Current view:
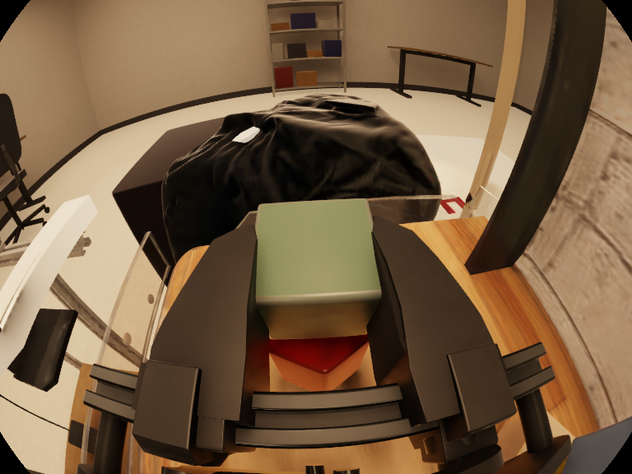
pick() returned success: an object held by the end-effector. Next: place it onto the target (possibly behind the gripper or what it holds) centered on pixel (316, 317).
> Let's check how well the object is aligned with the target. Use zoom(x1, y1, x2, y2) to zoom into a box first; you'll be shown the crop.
zoom(190, 170, 430, 410)
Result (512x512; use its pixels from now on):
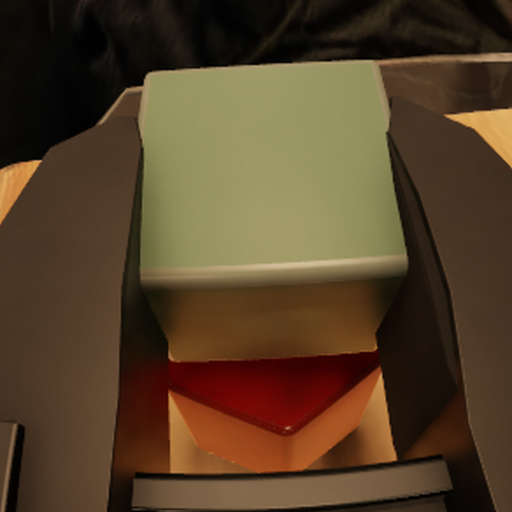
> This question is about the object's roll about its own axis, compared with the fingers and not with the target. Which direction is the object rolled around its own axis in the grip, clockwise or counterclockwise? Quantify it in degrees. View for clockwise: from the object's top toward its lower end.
0°
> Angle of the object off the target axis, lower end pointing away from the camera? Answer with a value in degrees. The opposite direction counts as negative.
+9
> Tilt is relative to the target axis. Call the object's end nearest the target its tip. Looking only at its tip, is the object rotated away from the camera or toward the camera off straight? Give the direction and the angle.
Away from the camera, 9°
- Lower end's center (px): (269, 267)
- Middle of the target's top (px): (268, 314)
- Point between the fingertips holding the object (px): (265, 178)
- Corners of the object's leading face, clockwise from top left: (176, 191), (354, 182), (380, 352), (168, 363)
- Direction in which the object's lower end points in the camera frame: [0.03, 0.62, 0.78]
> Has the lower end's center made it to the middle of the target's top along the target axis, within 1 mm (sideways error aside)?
No
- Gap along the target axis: 13.6 mm
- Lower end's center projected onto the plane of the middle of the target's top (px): (272, 312)
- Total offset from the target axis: 0.7 mm
